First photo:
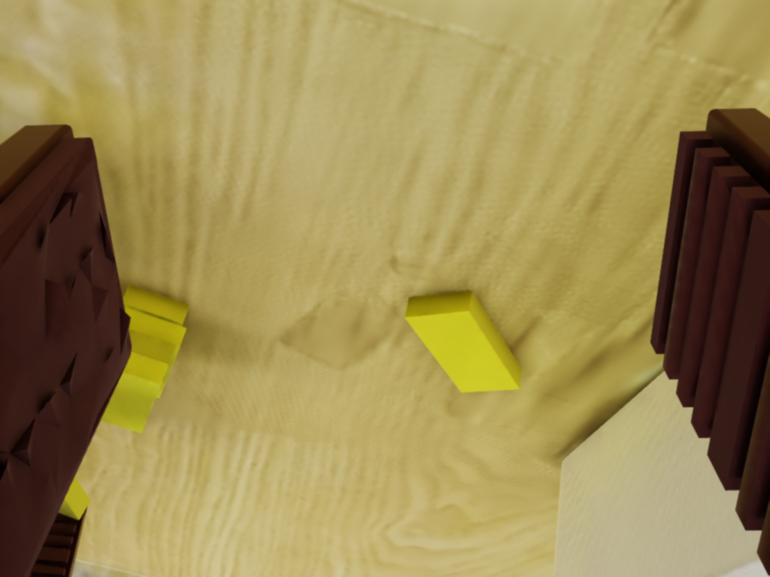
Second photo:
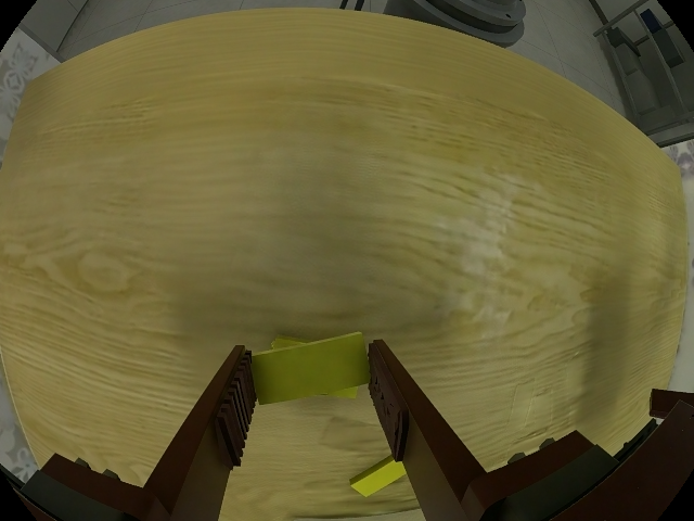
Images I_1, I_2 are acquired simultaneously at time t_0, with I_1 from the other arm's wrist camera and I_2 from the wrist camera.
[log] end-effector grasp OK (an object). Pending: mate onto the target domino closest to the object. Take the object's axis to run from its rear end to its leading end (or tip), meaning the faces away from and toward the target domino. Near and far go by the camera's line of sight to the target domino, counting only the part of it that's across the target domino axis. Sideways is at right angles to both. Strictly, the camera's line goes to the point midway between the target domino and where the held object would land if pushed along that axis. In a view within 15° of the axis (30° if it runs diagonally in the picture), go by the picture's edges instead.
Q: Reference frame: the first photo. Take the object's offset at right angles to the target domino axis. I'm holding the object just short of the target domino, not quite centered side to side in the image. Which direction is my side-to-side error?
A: Leftward.

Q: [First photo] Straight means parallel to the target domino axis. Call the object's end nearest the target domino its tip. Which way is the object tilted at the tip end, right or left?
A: Right

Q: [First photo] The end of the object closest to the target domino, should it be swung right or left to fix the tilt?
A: It should be swung left.

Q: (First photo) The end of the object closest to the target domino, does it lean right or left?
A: It leans right.
